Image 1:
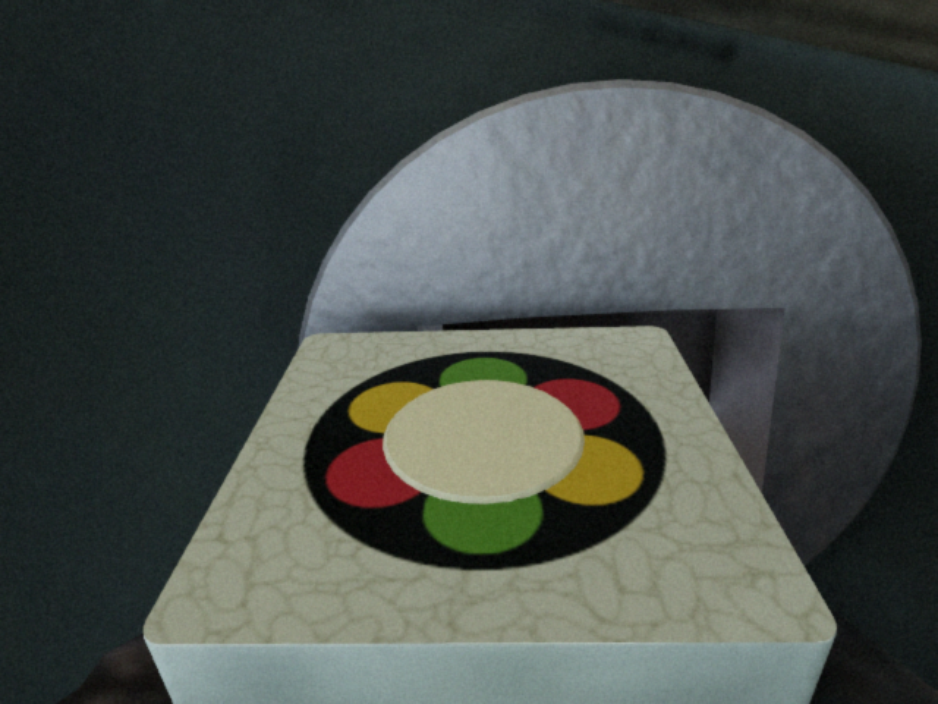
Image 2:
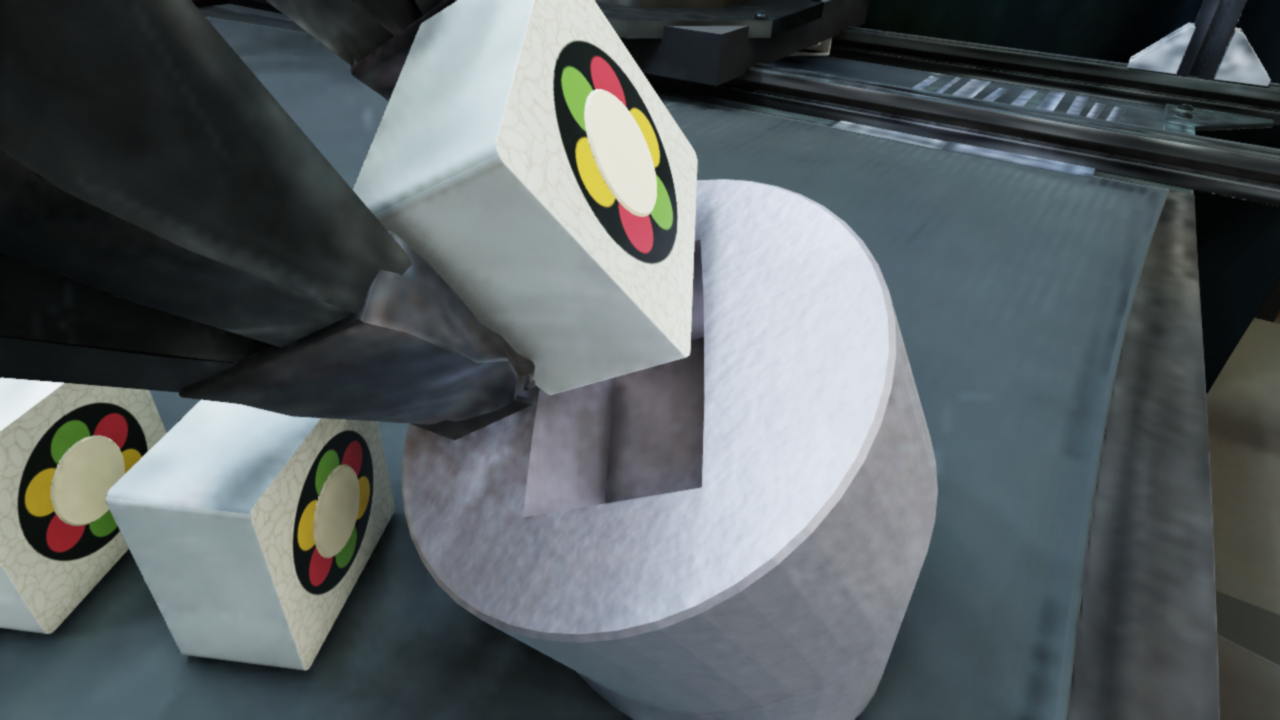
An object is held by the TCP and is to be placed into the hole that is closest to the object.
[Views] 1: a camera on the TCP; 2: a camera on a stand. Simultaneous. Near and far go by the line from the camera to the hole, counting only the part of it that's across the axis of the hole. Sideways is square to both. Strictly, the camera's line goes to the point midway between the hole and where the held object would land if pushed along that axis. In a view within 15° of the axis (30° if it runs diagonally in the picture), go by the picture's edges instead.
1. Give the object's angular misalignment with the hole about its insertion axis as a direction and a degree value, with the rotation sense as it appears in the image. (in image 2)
clockwise 3 deg
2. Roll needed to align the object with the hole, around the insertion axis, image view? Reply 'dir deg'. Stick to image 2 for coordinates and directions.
ccw 3
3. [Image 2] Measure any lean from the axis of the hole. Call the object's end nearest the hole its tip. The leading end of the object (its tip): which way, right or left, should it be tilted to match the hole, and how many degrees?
Left, 6°
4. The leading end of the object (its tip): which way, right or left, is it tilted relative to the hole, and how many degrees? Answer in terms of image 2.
Right, 6°
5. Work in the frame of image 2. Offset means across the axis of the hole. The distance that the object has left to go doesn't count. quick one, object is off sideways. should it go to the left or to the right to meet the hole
to the left
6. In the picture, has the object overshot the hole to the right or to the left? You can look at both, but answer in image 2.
It has overshot to the right.
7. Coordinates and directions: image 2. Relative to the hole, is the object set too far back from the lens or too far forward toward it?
Too far back from the lens, 10 mm.
